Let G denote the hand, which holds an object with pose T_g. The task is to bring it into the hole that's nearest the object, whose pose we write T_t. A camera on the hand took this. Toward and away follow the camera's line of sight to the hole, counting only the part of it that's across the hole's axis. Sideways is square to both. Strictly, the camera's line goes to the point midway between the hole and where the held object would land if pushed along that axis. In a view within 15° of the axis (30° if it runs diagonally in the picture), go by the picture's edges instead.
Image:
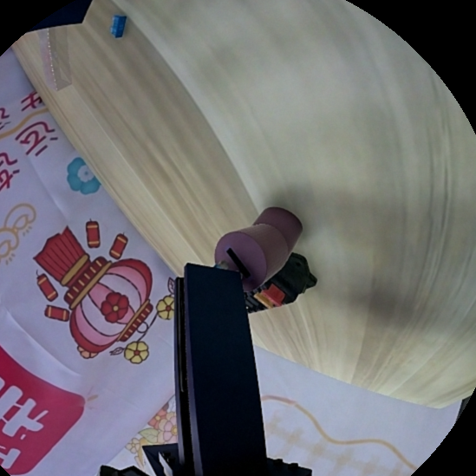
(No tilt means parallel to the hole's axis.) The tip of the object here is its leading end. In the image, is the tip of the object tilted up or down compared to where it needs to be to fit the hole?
up
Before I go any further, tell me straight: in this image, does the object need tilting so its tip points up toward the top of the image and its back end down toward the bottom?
No
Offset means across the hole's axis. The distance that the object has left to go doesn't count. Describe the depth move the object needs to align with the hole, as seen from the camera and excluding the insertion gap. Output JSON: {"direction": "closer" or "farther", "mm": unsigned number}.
{"direction": "closer", "mm": 3}
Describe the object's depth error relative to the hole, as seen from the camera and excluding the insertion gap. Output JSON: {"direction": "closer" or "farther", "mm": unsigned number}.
{"direction": "farther", "mm": 3}
